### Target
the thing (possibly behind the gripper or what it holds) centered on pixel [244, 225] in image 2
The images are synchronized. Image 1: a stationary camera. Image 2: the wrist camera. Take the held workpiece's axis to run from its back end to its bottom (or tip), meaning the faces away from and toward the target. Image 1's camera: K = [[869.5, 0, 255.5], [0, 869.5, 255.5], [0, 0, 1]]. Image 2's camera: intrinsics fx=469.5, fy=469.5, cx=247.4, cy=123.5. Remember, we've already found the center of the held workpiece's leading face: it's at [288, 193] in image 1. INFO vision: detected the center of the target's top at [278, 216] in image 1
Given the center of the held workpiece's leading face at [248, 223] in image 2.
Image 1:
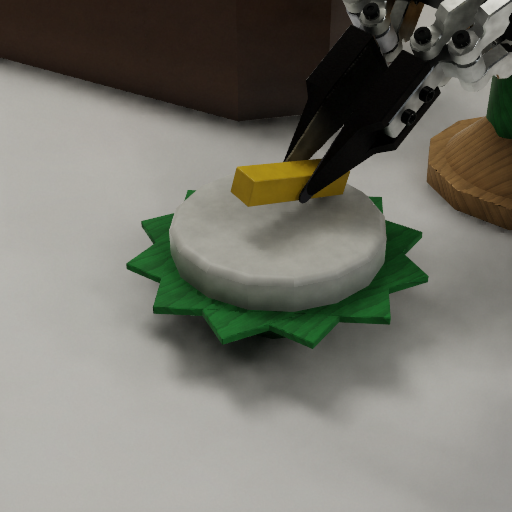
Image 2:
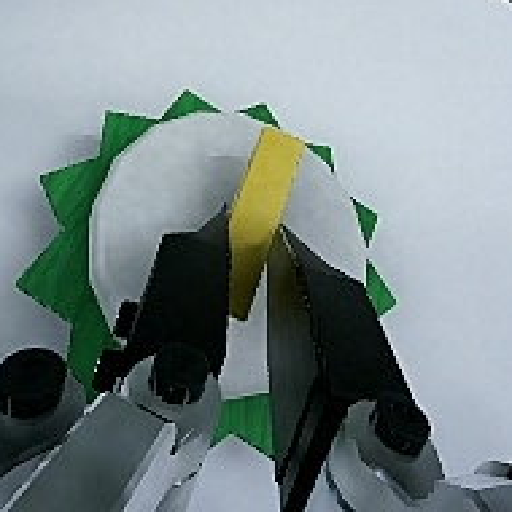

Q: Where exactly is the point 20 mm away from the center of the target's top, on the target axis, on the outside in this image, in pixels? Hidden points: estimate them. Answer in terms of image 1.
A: [278, 166]

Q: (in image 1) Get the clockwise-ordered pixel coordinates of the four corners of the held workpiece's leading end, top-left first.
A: [229, 192], [324, 180], [343, 195], [247, 208]

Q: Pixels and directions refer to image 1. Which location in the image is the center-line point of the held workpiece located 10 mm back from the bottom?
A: [295, 168]

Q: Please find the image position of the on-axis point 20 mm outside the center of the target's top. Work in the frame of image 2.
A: [273, 192]

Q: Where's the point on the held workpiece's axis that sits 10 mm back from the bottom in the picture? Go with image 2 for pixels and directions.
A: [256, 214]

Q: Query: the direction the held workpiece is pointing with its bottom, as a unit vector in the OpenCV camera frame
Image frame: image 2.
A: [-0.18, 0.40, 0.90]

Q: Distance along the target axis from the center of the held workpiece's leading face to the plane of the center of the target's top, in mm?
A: 8.4 mm

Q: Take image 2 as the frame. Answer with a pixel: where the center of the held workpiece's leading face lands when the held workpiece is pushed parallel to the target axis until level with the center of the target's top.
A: [237, 236]

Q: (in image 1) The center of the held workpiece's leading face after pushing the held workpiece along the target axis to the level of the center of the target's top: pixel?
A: [287, 214]

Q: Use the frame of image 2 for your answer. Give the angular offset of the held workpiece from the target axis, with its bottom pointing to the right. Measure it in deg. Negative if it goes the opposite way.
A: 9

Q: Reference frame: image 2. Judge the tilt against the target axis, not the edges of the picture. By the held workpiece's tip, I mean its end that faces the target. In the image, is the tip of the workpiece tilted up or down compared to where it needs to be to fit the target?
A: up

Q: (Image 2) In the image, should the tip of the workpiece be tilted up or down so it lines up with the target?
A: down

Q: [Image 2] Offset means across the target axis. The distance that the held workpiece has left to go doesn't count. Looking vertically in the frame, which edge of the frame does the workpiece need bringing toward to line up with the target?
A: The top edge

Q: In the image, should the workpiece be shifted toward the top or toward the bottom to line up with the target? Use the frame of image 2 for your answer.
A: Toward the top

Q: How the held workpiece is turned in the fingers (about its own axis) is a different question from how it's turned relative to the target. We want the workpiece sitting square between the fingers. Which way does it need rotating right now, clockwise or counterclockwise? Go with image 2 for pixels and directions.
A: It needs rotating counterclockwise, by 8°.
